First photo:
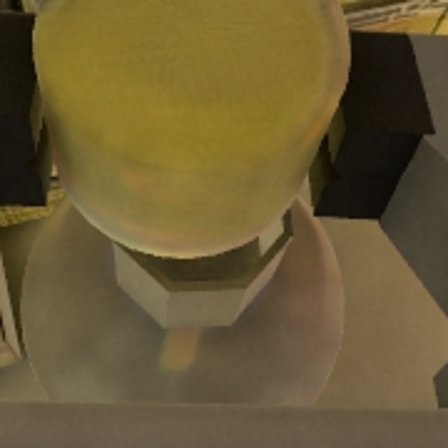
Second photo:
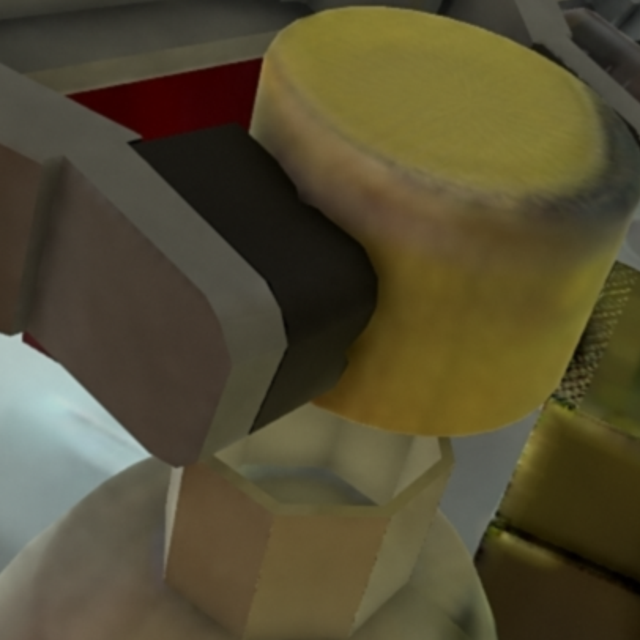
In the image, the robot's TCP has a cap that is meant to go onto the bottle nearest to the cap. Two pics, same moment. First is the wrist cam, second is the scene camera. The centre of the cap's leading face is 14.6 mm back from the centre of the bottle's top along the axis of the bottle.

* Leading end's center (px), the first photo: (182, 138)
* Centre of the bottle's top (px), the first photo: (201, 203)
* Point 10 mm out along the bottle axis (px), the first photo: (207, 175)
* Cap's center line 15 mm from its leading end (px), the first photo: (188, 77)
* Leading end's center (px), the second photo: (402, 318)
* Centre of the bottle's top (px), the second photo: (324, 417)
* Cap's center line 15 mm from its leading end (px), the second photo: (441, 197)
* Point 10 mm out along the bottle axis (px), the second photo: (343, 348)
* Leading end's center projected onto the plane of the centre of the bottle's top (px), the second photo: (370, 419)
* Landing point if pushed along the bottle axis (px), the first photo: (177, 184)
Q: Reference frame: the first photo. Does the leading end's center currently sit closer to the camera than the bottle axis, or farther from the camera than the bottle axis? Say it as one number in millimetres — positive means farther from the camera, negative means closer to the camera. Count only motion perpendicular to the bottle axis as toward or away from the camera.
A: 2.6
